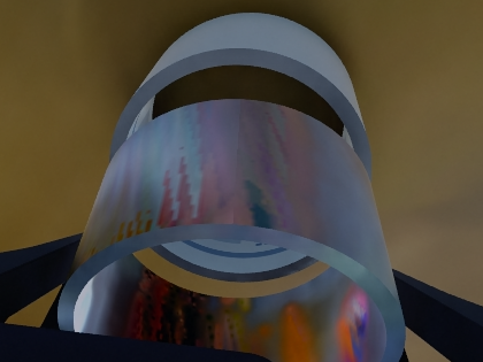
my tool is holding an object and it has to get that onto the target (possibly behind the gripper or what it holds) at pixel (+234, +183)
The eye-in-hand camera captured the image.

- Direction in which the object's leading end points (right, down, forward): [0.12, -0.72, 0.68]
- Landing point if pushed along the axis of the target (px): (235,199)
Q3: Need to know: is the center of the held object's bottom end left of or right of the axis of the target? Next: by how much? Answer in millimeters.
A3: 1.4 mm right
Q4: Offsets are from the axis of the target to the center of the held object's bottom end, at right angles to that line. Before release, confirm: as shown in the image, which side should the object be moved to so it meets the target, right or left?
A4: Left
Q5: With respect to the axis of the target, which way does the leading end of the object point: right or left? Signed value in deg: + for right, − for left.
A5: -4
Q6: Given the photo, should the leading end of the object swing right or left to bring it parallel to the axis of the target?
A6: Right
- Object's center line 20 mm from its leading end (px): (228,268)
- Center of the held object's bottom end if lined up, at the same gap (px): (230,204)
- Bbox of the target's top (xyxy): [110, 49, 372, 282]
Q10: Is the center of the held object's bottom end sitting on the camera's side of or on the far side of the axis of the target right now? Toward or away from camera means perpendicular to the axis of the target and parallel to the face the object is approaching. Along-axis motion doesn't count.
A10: Far side
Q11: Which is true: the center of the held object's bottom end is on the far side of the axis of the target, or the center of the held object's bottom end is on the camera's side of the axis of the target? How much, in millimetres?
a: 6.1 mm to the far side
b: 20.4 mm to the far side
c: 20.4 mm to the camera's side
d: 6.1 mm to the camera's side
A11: a
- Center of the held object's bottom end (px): (231,221)
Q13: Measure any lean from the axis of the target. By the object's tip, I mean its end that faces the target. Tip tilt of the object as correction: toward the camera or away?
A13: As correction, the tip should be tilted 8° away from the camera.
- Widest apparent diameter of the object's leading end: 272 px
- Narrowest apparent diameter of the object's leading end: 205 px
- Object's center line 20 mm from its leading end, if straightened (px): (225,260)
